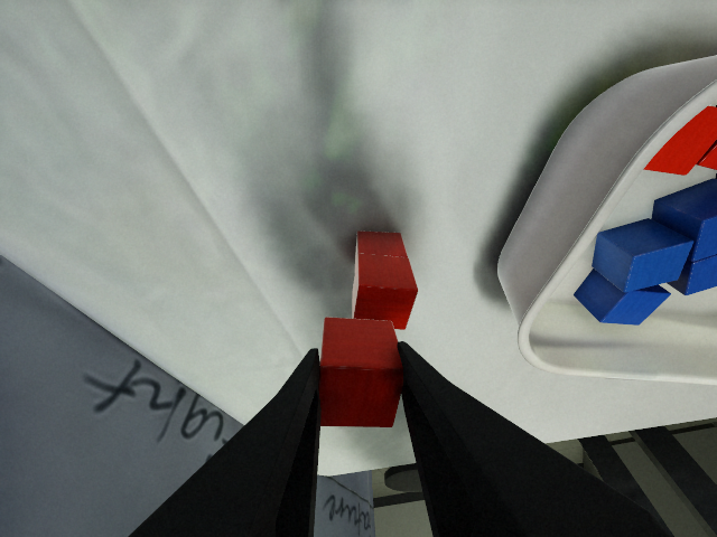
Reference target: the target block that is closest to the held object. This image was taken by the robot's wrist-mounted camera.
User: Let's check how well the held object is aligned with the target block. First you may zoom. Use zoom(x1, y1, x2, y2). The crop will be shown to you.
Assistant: zoom(260, 230, 470, 440)
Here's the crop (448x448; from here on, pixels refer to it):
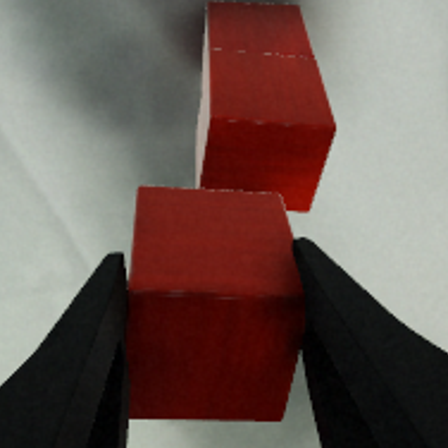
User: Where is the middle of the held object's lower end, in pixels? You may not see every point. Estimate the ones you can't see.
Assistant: (202, 245)
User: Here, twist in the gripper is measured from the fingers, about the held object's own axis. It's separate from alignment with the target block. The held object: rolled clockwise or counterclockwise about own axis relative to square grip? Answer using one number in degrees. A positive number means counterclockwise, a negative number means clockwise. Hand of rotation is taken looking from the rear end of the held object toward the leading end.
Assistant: -9
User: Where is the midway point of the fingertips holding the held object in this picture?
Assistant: (209, 270)
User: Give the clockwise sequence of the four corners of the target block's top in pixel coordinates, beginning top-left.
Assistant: (210, 116), (339, 127), (310, 215), (195, 207)
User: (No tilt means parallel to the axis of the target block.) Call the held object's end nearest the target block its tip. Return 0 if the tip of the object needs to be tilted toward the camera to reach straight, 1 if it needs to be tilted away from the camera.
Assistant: 0
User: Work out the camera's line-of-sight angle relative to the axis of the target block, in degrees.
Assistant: 45
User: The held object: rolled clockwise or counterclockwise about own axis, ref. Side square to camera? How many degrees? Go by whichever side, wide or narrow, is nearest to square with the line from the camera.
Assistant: 10° clockwise
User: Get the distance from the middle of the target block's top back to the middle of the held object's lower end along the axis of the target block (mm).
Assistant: 23
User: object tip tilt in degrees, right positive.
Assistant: -4
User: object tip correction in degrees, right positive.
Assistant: 4
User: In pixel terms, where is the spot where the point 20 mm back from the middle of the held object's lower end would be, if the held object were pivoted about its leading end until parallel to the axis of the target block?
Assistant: (202, 328)
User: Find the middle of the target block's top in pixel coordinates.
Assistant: (263, 169)
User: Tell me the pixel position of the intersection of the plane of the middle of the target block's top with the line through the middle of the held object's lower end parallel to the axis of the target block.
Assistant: (201, 173)
